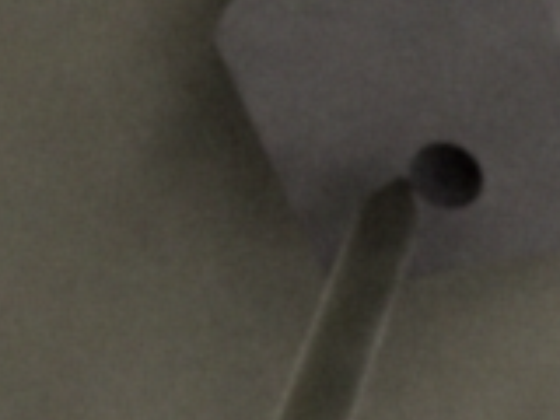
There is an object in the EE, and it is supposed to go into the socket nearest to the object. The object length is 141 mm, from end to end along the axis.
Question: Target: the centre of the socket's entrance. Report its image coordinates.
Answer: [445, 176]

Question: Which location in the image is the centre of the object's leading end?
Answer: [401, 182]

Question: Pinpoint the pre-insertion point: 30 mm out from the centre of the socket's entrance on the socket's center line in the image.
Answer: [351, 391]

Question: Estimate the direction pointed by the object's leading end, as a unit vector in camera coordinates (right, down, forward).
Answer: [0.23, -0.58, 0.78]

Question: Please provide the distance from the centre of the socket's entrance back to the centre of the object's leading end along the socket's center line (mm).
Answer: 3.0 mm

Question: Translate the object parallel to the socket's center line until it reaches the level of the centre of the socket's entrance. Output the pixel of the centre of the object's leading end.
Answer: [410, 163]

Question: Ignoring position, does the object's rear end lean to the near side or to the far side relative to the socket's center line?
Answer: near side

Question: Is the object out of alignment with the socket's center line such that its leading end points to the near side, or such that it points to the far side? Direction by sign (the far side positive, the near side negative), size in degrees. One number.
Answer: 4

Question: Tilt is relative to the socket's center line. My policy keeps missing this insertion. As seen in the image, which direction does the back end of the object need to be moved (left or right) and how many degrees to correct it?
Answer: Left, 2 degrees

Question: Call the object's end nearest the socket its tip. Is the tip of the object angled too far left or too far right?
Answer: Too far left
